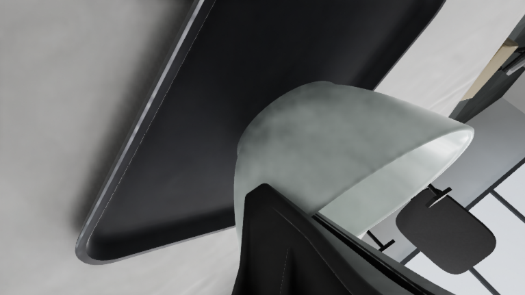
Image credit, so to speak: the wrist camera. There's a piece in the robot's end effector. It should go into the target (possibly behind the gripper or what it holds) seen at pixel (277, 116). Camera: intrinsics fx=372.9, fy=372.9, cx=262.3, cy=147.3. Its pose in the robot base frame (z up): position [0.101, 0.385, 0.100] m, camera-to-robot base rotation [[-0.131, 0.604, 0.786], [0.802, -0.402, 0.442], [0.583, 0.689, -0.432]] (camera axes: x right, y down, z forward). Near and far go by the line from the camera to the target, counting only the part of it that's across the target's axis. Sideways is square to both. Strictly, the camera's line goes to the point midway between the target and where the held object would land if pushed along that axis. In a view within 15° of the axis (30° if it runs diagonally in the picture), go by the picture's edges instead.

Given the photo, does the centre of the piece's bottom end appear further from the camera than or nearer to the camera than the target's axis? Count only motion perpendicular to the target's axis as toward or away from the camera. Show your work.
Leading end at [289, 126], target at [277, 116]
Gap along the axis ≈ 5.6 mm
Pushed straight in, it lands at [283, 119]
Its miss has a component of 6.1 px further from the camera
Scale that way ≈ 0.89 px/mm
Offset = 6.1 / 0.89 = 6.9 mm
Answer: further
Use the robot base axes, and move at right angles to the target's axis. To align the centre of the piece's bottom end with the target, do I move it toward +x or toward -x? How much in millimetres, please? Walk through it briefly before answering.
Move to the right ≈ -0.9 mm, along [-0.57, 0.82, 0.00]
Move further from the camera ≈ -6.9 mm, along [0.82, 0.57, 0.00]
x: -0.9 × -0.57 + -6.9 × 0.82 = -5.1 mm
Answer: -x, 5.1 mm
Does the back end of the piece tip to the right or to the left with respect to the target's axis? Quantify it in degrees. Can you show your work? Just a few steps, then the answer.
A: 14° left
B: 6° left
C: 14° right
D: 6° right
Leading end at [289, 126]
50 mm back along its center line: [347, 206]
If it were straight, that would be at [356, 199]
The difference has a component of 11.2 px to the left
At about 2.19 px/mm, that's 11.2 / 2.19 = 5.1 mm
Its back end leans asin(5.1 / 50) = 6° that way, so its leading end points to the right
Answer: B
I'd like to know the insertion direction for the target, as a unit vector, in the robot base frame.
[0.00, 0.00, -1.00]
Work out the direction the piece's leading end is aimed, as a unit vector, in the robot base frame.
[-0.05, 0.09, -0.99]
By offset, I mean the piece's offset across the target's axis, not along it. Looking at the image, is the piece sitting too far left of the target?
No
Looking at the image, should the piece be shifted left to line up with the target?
Yes
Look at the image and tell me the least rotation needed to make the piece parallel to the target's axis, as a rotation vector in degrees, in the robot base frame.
[-5, -3, 0]
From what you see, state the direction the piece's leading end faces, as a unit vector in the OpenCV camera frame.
[-0.50, -0.75, 0.43]
